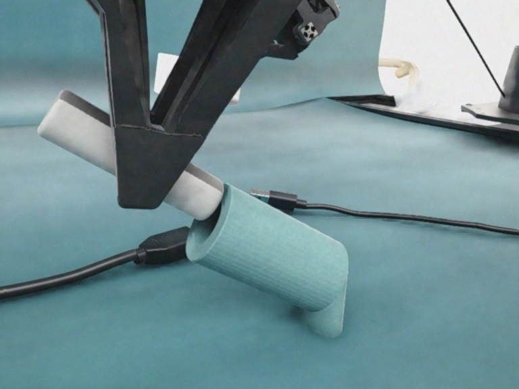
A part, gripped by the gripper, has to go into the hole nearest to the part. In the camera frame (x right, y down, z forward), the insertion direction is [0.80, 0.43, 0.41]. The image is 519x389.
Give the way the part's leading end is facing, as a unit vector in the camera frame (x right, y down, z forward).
[0.77, 0.46, 0.44]
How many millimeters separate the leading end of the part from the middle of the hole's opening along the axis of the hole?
1.3 mm
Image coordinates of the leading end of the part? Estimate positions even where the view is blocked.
(212, 201)
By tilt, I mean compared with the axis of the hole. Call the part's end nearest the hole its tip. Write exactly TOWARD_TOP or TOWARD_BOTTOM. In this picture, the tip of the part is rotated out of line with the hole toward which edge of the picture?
TOWARD_BOTTOM
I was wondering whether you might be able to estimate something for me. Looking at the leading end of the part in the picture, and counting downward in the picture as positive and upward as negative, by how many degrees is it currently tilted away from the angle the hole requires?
+3°
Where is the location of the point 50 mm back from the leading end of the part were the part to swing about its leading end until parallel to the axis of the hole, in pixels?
(73, 132)
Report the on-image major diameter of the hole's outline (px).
51 px
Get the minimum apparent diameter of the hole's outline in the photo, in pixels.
18 px
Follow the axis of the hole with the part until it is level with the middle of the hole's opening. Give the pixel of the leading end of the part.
(215, 203)
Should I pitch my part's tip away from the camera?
No.
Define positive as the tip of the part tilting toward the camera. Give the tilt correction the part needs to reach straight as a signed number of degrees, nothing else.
2
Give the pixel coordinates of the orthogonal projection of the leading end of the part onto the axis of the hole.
(204, 219)
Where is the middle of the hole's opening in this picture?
(207, 221)
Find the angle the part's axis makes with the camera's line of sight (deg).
69 degrees
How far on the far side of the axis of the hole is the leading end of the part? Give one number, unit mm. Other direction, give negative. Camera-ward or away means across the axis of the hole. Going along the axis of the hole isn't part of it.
1.1
